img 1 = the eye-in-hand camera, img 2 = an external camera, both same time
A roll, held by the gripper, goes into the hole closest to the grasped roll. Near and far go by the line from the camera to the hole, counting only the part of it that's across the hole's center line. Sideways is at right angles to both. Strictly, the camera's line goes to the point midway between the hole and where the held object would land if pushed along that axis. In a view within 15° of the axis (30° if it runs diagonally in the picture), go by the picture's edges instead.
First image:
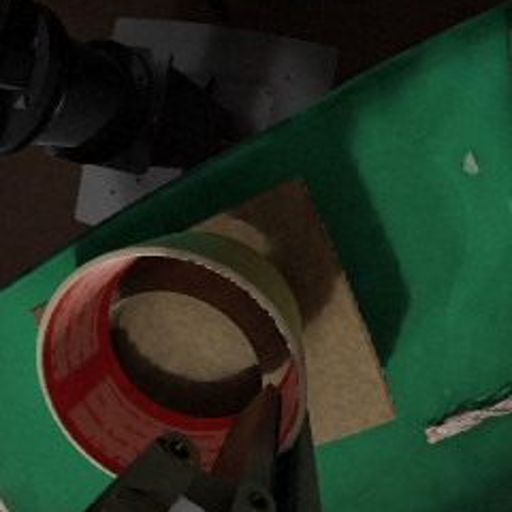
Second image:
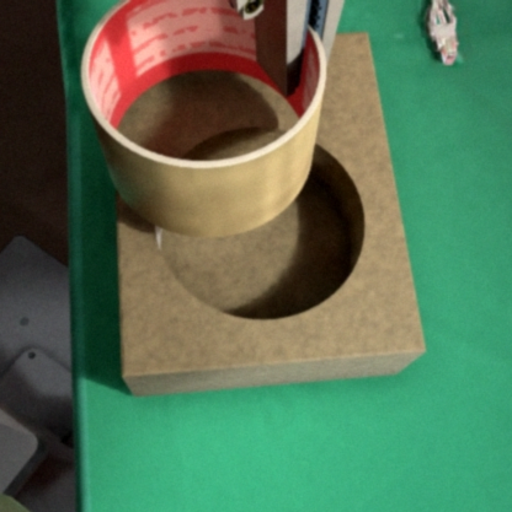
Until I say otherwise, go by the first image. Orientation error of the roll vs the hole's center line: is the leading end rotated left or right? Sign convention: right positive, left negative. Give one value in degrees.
-1
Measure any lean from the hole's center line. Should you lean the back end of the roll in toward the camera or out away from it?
away
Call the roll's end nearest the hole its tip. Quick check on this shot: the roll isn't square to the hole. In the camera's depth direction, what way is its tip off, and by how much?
Away from the camera, 5°
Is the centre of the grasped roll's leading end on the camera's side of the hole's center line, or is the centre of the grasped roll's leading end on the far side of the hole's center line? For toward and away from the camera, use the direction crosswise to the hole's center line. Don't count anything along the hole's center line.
Camera's side
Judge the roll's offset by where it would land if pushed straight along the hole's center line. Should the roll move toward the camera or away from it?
away
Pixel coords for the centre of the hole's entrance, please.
[170, 378]
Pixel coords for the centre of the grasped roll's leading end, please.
[197, 334]
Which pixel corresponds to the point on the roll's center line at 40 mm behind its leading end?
[167, 378]
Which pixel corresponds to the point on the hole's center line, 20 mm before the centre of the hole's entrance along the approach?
[154, 401]
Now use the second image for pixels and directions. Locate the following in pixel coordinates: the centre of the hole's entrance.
[260, 218]
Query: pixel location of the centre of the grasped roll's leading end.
[209, 146]
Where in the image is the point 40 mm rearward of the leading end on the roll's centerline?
[205, 80]
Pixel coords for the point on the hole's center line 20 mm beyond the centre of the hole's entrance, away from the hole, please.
[264, 196]
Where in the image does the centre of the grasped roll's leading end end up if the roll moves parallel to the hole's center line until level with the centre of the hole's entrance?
[210, 160]
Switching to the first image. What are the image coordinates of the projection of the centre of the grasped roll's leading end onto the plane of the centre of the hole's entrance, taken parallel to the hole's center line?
[204, 324]
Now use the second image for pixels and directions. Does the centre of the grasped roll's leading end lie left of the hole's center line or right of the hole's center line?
Left
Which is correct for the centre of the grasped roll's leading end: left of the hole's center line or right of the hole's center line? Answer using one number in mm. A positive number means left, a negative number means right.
22
